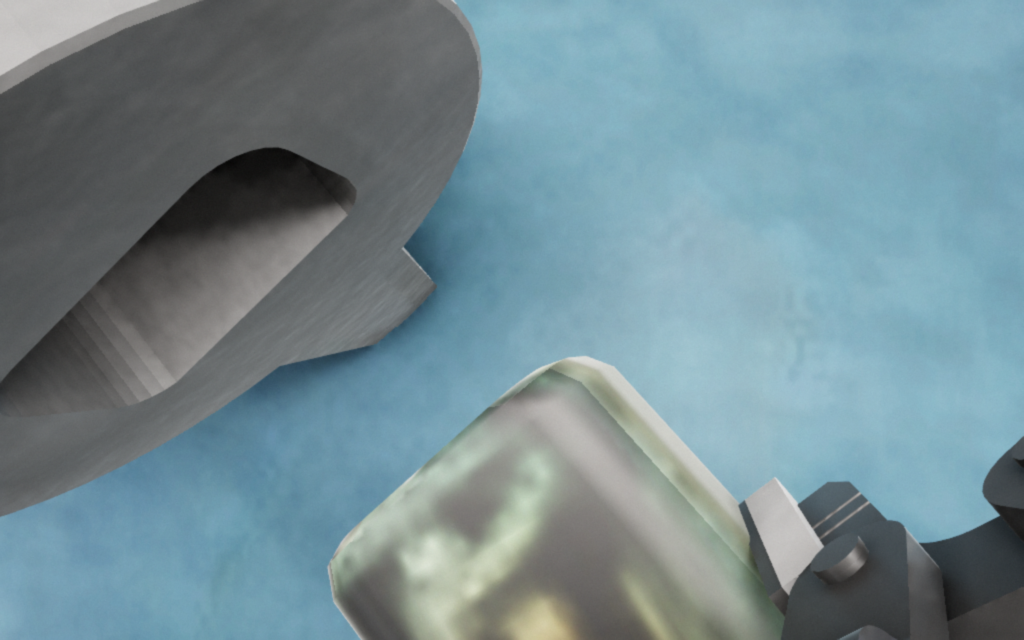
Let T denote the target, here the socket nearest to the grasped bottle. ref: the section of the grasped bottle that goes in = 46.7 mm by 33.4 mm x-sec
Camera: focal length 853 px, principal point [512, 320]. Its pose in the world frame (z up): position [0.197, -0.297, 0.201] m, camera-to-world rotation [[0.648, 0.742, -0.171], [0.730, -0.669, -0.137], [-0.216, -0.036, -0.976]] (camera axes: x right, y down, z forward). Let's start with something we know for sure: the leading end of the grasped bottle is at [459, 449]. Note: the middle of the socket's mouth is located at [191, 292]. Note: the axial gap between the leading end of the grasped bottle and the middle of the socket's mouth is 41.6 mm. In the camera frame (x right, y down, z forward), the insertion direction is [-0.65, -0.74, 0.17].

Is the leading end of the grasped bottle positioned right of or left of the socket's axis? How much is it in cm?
1.5 cm right

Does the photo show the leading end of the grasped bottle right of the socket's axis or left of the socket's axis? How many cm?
1.5 cm right

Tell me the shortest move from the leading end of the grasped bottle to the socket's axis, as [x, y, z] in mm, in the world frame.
[0.0, -13.8, 6.0]

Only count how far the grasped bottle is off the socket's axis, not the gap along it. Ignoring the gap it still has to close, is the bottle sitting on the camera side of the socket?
No

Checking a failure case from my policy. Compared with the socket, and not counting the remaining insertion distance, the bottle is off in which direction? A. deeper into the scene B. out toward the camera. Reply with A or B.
A

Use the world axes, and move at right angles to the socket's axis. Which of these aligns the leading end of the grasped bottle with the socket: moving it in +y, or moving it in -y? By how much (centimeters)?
1.4 cm -y

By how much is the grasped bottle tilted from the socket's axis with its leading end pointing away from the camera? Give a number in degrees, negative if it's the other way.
0.1

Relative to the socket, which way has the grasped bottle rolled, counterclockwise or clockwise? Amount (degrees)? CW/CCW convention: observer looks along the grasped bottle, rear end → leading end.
0.8° counterclockwise

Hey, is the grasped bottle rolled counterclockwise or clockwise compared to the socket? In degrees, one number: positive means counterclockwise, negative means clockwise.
0.8

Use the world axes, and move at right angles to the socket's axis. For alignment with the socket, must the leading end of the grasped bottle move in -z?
No

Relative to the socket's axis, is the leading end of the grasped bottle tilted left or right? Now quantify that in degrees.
0.3° right

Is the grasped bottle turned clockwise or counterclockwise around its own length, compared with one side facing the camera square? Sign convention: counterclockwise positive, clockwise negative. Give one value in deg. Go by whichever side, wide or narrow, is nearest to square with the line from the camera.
17.3

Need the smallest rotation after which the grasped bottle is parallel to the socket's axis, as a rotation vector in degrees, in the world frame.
[0, 0, 0]
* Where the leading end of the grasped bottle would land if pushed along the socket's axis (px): [279, 232]
